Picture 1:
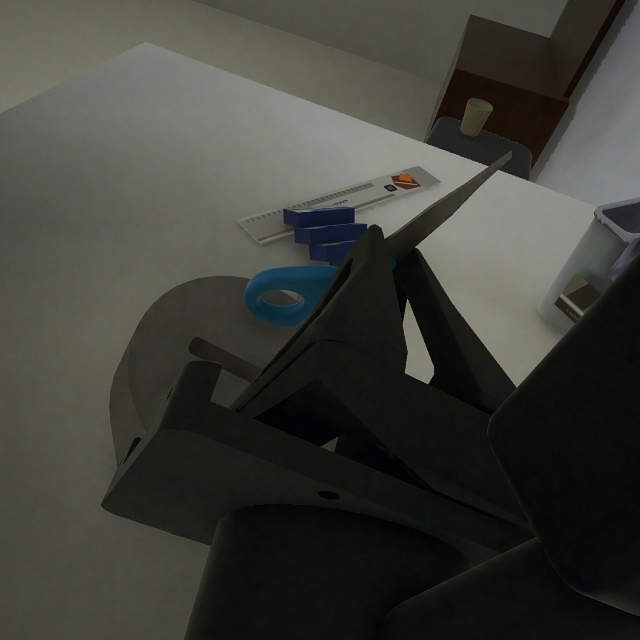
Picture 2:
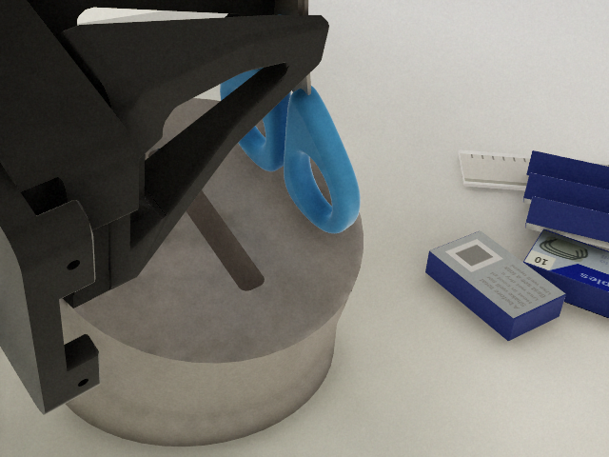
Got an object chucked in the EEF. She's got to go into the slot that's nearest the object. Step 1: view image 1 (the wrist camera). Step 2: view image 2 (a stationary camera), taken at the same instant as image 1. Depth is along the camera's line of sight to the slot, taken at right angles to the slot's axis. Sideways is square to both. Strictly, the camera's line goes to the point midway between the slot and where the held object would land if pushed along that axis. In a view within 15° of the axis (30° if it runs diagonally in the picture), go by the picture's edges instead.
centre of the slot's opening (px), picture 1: (255, 375)
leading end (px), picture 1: (295, 328)
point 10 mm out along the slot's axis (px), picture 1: (264, 365)
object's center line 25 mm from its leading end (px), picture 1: (319, 308)
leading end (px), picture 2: (286, 184)
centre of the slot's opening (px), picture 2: (204, 215)
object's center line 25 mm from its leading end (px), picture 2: (288, 139)
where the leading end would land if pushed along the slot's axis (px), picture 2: (280, 206)
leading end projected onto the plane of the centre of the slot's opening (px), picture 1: (284, 340)

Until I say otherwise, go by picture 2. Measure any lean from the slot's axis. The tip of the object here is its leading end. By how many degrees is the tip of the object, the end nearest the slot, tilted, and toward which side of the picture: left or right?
9° to the right

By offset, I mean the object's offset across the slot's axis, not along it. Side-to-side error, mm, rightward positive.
24.0 mm

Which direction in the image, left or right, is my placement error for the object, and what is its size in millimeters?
Right, 24.0 mm

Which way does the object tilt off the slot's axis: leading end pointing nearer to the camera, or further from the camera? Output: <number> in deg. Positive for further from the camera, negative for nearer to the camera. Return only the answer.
8

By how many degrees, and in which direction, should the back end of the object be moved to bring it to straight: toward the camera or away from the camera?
8°, away from the camera

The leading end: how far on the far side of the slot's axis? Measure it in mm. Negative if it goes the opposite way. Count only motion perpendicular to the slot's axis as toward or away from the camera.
11.5

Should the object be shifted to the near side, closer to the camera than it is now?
Yes

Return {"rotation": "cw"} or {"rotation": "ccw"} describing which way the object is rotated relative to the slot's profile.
{"rotation": "ccw"}
